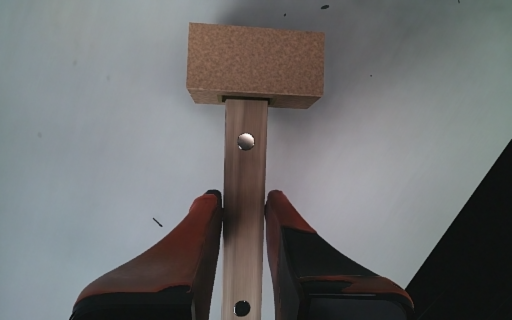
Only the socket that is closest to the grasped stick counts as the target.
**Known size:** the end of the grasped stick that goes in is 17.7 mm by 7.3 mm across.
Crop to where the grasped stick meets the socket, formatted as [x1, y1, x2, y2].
[160, 50, 370, 260]
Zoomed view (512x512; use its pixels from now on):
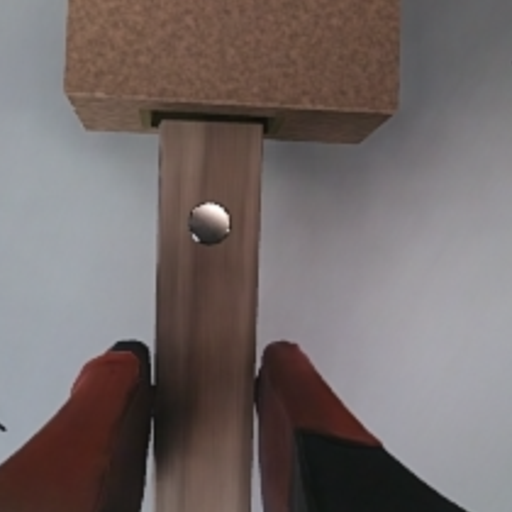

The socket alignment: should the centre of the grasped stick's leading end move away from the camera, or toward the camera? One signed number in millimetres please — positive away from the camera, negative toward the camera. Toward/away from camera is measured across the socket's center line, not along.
+3

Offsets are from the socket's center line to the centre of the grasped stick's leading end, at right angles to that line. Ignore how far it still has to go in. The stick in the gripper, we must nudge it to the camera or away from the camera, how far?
Away from the camera, 3 mm.

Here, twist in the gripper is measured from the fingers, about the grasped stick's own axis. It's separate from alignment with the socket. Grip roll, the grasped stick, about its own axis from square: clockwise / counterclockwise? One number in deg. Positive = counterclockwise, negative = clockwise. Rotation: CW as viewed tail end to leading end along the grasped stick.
-7

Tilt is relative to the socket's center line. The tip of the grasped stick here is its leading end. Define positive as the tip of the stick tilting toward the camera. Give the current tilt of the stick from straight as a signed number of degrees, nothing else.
7

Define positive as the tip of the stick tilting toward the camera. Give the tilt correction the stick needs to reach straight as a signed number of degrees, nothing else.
-7

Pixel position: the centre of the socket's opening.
x=211, y=122

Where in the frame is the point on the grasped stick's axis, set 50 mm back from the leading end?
x=203, y=400

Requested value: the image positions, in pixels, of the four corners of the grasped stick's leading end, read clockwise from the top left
x=162, y=117, x=263, y=122, x=255, y=127, x=159, y=122

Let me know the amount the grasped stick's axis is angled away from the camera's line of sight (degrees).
83°

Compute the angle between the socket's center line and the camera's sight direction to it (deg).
75°

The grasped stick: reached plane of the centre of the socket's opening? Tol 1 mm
Yes

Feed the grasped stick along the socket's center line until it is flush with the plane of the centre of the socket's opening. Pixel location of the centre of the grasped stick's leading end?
x=210, y=117

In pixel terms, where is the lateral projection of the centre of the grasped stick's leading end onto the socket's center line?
x=211, y=127

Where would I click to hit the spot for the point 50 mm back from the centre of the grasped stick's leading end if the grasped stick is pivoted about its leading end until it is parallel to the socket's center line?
x=200, y=407
